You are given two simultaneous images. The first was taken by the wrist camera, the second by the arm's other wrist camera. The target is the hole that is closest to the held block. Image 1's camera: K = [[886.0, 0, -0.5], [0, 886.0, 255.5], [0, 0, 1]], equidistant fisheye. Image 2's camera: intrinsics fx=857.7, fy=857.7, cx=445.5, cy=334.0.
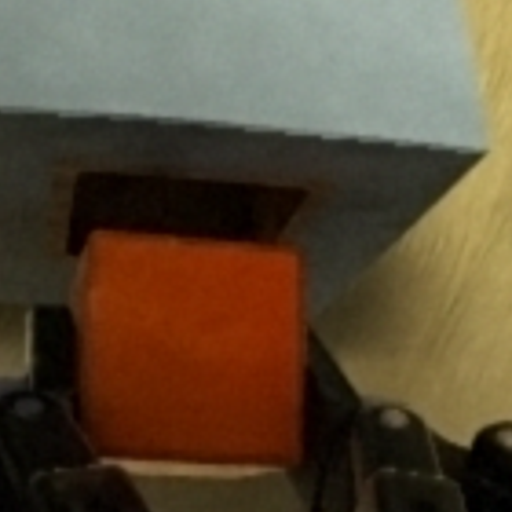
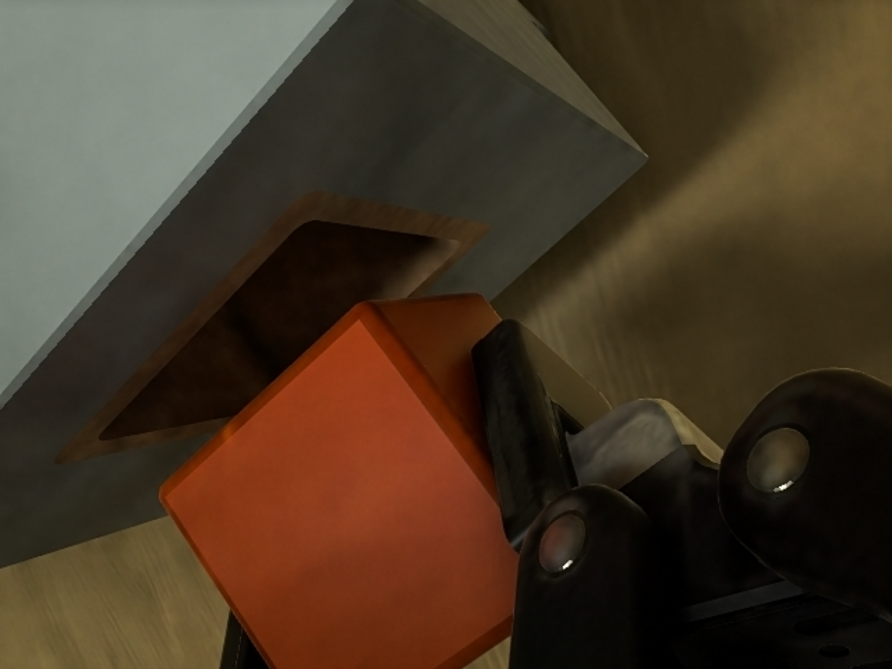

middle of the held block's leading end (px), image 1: (178,265)
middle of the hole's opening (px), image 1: (177,225)
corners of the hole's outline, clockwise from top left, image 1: (77,170), (313,188), (254,268), (63,256)
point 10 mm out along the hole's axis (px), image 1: (177,273)
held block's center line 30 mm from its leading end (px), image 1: (171,419)
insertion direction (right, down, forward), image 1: [0.08, -0.94, 0.34]
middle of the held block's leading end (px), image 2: (329,378)
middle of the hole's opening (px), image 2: (297,332)
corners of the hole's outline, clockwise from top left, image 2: (304,218), (466,241), (292,404), (91,443)
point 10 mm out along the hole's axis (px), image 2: (335,388)
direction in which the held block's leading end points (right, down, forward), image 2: [-0.59, -0.78, 0.18]
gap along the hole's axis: 8.3 mm
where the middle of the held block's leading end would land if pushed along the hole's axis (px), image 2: (297,331)
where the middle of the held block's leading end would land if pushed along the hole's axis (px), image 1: (178,225)
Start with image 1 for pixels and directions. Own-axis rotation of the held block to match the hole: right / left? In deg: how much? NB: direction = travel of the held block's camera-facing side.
left, 2.1°
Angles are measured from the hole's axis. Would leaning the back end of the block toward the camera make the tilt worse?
No
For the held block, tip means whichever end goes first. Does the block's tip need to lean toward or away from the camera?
It needs to lean away from the camera.
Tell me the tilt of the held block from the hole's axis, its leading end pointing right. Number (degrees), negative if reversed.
1.2
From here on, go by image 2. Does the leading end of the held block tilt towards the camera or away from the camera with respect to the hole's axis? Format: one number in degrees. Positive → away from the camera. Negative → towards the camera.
-3.5
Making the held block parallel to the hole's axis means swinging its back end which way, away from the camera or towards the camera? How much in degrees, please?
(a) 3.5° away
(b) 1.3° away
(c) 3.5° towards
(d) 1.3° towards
c
